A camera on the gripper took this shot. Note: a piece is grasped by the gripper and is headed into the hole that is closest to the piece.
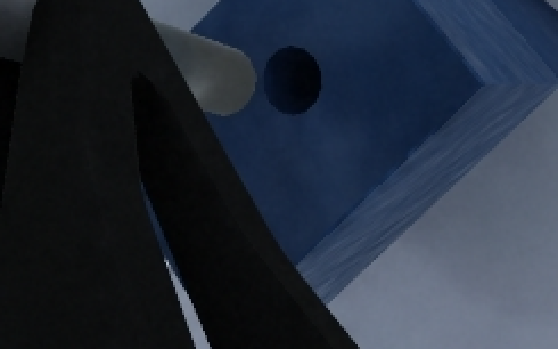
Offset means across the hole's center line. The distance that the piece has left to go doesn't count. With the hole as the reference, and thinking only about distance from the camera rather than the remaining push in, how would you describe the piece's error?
Closer to the camera than the target
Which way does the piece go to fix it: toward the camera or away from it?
Away from the camera, 1.5 mm.
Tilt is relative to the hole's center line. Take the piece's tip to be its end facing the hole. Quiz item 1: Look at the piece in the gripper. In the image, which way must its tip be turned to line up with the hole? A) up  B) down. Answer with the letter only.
A
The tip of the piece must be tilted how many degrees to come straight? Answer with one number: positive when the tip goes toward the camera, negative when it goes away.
+2°
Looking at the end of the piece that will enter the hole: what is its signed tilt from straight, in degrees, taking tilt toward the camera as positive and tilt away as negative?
-2°
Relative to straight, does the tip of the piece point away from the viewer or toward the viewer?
away
